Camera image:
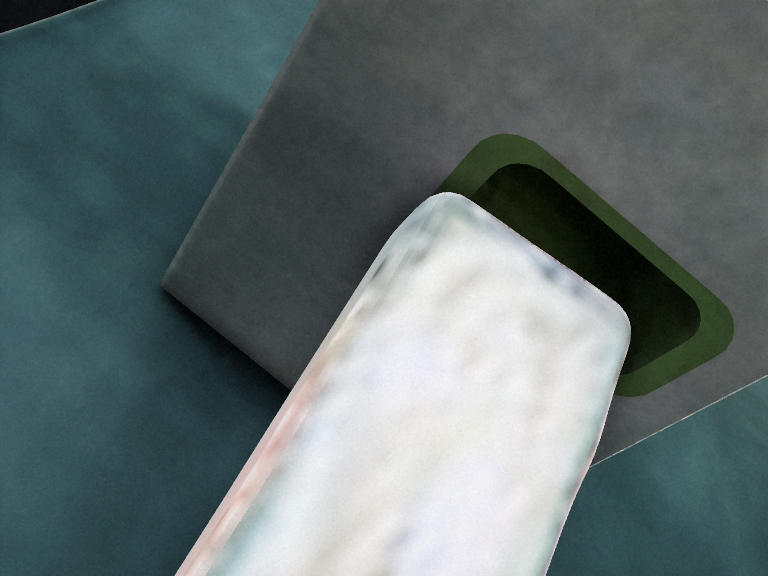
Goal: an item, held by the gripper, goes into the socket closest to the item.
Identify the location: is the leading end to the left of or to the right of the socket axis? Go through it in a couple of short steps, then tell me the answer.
Leading end at (519, 265), socket at (568, 276)
Gap along the axis ≈ 4.6 mm
Pushed straight in, it lands at (527, 248)
Its miss has a component of 49.5 px to the left
Scale that way ≈ 6.81 px/mm
Offset = 49.5 / 6.81 = 7.3 mm
Answer: Left

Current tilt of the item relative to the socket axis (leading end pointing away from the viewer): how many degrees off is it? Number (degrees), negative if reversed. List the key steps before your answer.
If it were straight, the item would be seen about 37° from end-on
It's seen about 58° from end-on
Its rear end leans 58 - 37 = 21° away from the viewer, so its leading end points toward the viewer
Answer: -21

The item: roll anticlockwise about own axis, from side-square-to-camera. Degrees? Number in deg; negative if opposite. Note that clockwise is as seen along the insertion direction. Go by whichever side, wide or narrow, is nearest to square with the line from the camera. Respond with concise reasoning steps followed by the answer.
Across its leading end, its midline runs from (430, 202) to (604, 325)
Square to the camera, that would run from (421, 218) to (621, 313)
So it's rolled about 17° clockwise
Answer: -17

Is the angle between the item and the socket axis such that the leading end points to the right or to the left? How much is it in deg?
2° right

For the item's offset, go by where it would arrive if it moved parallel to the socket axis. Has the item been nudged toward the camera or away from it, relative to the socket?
Toward it

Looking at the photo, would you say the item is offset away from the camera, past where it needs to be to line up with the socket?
No

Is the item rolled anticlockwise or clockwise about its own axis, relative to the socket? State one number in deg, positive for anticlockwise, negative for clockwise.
1

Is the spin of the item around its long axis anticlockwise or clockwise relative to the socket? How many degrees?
1° anticlockwise
